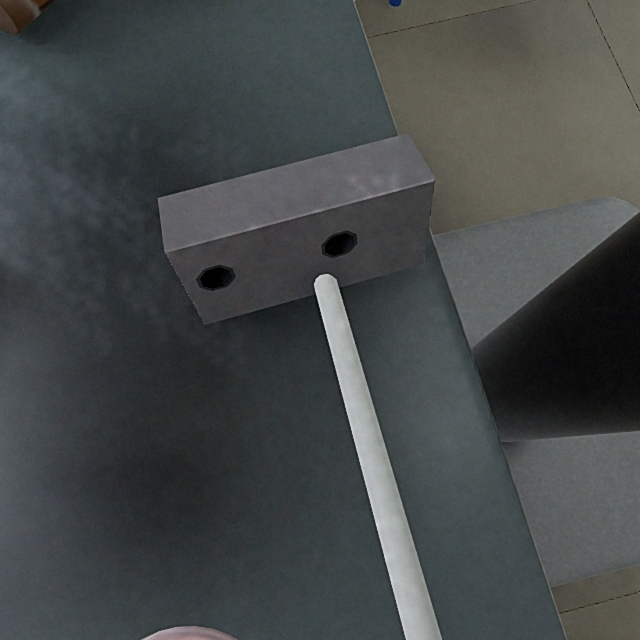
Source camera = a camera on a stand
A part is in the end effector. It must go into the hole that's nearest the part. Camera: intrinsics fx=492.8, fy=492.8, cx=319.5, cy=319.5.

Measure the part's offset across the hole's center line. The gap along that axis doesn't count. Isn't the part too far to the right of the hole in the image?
No
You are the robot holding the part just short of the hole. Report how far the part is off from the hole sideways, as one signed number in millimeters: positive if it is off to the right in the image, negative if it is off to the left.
-7 mm
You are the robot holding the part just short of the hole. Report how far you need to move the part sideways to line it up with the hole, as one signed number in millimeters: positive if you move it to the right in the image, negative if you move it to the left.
+7 mm
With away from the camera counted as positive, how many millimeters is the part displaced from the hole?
-4 mm
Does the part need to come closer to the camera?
No.
